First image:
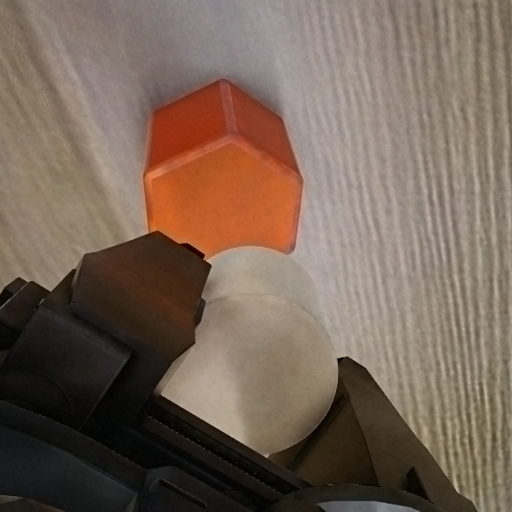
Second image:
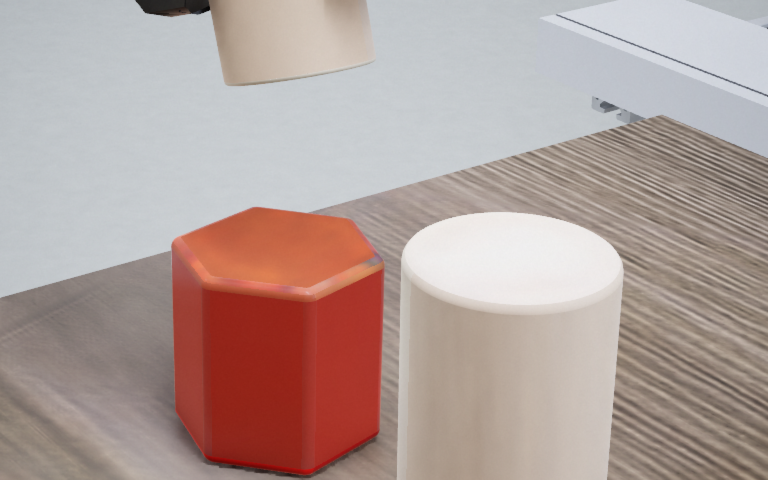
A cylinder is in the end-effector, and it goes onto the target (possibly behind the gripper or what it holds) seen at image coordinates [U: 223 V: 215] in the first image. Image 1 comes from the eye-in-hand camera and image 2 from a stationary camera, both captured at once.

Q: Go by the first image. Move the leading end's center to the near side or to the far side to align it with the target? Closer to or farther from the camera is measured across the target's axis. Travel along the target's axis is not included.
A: near side
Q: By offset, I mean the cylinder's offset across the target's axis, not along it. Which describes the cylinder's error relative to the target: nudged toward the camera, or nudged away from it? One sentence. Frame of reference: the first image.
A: It's nudged away from the camera.
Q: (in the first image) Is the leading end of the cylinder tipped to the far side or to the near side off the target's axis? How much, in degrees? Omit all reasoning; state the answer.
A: far side, 18.0 deg
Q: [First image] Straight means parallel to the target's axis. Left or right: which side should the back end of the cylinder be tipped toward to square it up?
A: Right
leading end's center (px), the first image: [250, 314]
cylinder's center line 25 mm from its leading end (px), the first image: [251, 365]
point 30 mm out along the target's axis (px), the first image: [230, 286]
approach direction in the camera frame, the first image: [-0.12, -0.52, 0.84]
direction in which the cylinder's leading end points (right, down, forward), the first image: [-0.05, -0.24, 0.97]
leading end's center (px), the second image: [300, 73]
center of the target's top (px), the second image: [277, 245]
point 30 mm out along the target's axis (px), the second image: [277, 101]
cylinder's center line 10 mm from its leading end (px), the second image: [291, 20]
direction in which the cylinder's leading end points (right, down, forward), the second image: [0.16, 0.97, 0.17]
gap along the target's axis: 36.3 mm
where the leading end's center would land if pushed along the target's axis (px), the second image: [299, 248]
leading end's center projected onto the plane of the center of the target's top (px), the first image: [238, 224]
